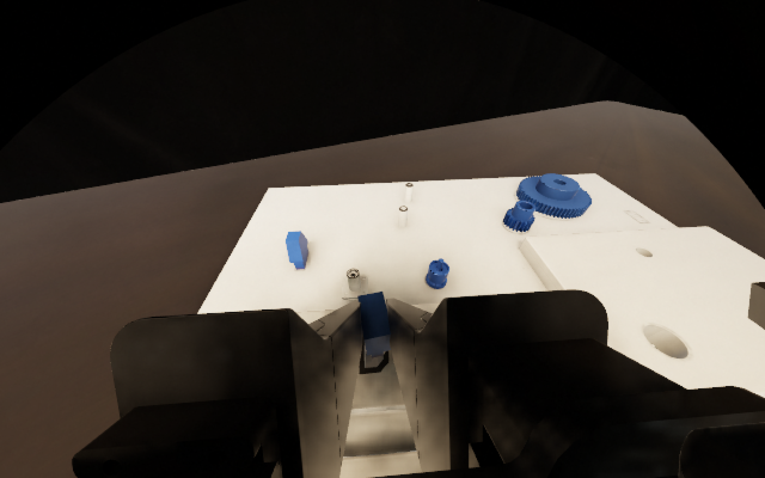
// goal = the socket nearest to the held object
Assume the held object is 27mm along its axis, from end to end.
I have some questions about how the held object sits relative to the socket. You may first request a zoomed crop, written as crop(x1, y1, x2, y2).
crop(300, 280, 420, 400)
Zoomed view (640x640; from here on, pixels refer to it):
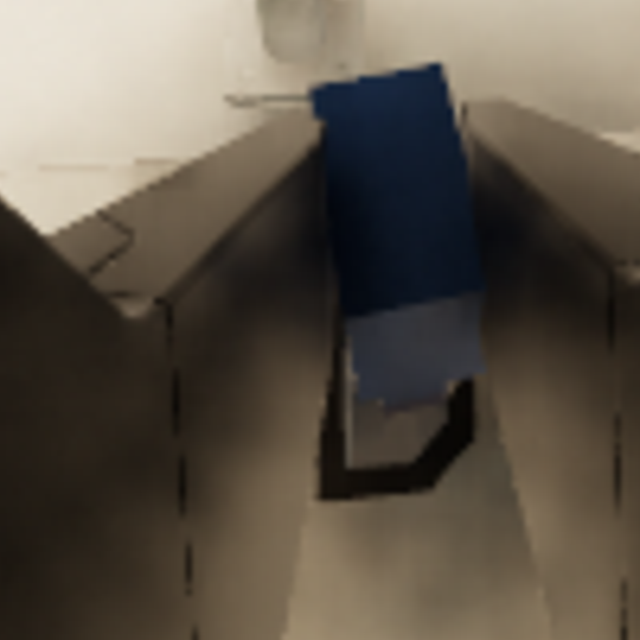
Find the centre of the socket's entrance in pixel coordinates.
(393, 363)
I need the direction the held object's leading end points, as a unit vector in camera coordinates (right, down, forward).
[0.02, 0.73, 0.68]
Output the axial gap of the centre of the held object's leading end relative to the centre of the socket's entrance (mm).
6.4 mm
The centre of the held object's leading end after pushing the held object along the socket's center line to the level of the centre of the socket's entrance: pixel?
(411, 344)
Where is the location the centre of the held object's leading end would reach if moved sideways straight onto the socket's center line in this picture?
(390, 337)
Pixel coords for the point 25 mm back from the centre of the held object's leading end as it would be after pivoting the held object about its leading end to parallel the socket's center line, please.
(400, 196)
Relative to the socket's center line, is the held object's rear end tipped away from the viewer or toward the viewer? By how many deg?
Away, 1°
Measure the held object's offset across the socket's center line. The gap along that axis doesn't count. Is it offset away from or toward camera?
Away
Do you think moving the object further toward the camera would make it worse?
No
